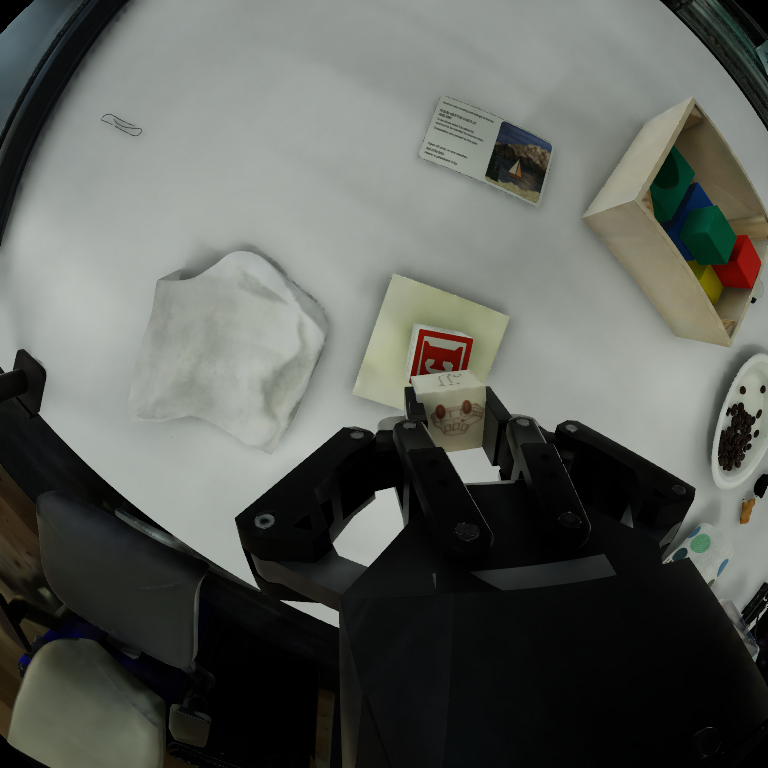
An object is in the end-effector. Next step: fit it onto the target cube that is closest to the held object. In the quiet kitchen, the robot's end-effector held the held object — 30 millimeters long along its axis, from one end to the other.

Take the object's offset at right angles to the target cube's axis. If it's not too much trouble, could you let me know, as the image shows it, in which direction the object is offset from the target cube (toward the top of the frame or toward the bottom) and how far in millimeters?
Toward the bottom of the frame, 19.0 mm
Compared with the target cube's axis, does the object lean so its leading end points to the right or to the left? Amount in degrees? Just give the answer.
right, 1 degree
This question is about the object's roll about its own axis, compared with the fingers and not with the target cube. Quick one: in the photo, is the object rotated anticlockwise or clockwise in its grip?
It's rotated anticlockwise in its grip.
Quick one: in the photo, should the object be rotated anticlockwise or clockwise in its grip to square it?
It should be rotated clockwise in its grip.
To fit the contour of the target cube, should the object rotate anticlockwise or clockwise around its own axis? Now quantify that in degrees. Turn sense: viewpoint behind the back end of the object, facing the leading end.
clockwise, 17 degrees
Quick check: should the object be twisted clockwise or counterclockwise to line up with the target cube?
clockwise
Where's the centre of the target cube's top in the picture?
(441, 361)
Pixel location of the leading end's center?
(442, 400)
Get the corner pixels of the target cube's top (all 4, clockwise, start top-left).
(419, 327), (474, 338), (462, 392), (408, 383)
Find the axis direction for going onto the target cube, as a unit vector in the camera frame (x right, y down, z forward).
[-0.03, -0.23, 0.97]
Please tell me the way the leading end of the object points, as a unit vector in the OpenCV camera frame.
[-0.01, -0.25, 0.97]
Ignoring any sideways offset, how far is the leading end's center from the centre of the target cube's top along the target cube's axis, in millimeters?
Unclear when looking along the axis: probably 0 to 13 mm. A side view would help.
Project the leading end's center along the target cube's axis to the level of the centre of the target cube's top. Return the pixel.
(439, 396)
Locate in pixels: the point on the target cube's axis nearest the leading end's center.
(444, 363)
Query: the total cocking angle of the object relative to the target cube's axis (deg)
2 degrees
